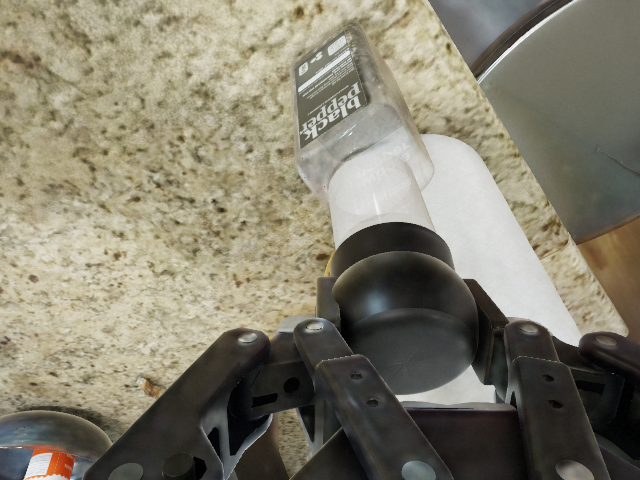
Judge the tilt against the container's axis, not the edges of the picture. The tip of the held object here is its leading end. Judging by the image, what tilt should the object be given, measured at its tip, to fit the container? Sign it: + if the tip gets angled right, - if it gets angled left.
-4°
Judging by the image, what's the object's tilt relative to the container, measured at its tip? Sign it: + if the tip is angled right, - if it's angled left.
4°
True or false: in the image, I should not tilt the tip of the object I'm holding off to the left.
False
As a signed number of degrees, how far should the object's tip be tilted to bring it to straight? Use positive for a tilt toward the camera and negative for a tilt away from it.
+4°
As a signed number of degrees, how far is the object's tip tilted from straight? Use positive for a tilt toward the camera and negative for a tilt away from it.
-4°
